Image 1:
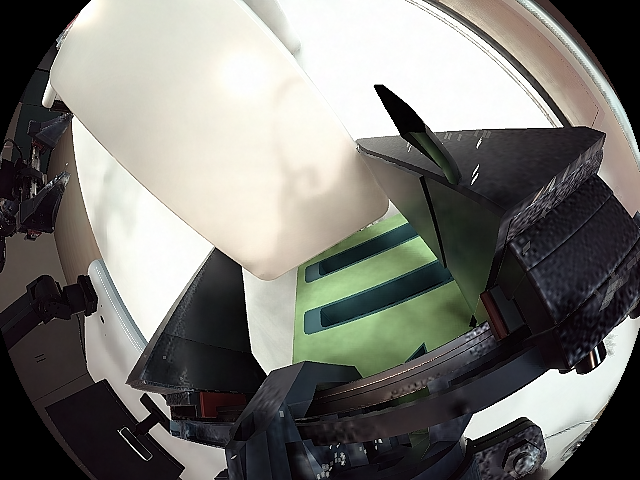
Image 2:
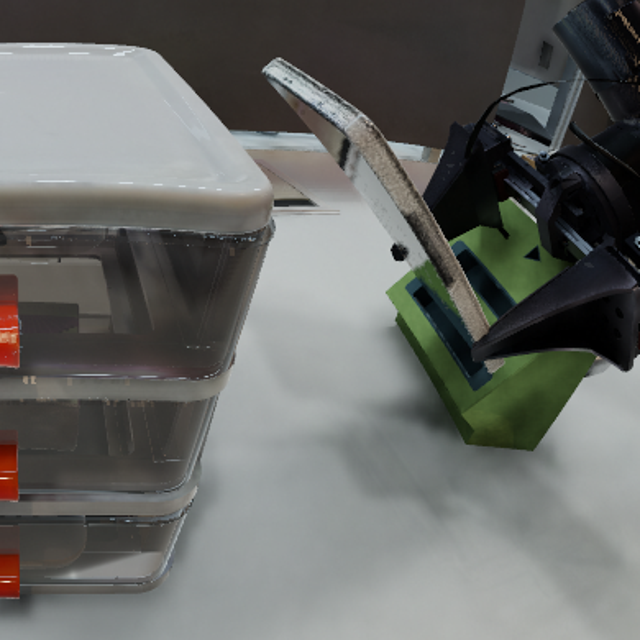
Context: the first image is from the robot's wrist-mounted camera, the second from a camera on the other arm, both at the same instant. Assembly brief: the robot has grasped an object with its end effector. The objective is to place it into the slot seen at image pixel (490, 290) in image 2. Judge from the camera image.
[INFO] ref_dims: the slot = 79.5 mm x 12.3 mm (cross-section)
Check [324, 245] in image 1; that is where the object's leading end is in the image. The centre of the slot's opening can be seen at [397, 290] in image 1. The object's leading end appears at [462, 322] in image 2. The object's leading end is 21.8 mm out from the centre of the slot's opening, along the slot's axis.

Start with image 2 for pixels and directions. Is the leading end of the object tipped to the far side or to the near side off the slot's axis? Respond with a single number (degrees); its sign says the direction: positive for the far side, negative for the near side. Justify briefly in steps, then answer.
Leading end at [462, 322]
50 mm back along its center line: [431, 266]
If it were straight, that would be at [416, 266]
The difference has a component of 7.9 px to the near side
At about 1.43 px/mm, that's 7.9 / 1.43 = 5.5 mm
Its tail end leans asin(5.5 / 50) = 6° that way, so its leading end points to the far side
Final answer: 6
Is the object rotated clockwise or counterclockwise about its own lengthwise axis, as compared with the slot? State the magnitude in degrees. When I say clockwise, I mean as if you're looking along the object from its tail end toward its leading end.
counterclockwise, 2°
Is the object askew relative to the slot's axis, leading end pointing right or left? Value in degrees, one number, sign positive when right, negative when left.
-7
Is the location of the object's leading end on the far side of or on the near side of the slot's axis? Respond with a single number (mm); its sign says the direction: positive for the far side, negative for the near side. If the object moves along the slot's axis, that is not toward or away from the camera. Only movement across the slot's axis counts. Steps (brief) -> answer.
Image 2: leading end at [462, 322], slot at [490, 290]
Image 1: leading end at [324, 245], slot at [397, 290]
Let g be the gap along the axis, d the offset away from image 2's camera, and s the offset to the right in image 2
s ≈ -24.8 mm
In image 2 it looks -4.5 mm out along the axis: 0.69 g + 0.73 d + 0.03 s = -4.5
In image 1 it looks -23.5 mm across the axis (right is positive): 1.0 d - 0.08 s = -23.5
Solving: g = 21.5 mm, d = -25.5 mm
Final answer: -25.5
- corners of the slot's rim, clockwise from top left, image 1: [320, 308], [467, 247], [479, 264], [320, 328]
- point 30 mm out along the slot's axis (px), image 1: [376, 245]
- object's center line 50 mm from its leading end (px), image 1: [253, 173]
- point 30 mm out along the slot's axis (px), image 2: [467, 258]
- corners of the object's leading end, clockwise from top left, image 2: [422, 286], [436, 276], [505, 364], [489, 374]
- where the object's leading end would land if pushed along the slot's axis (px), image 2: [478, 344]
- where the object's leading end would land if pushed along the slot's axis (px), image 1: [342, 272]
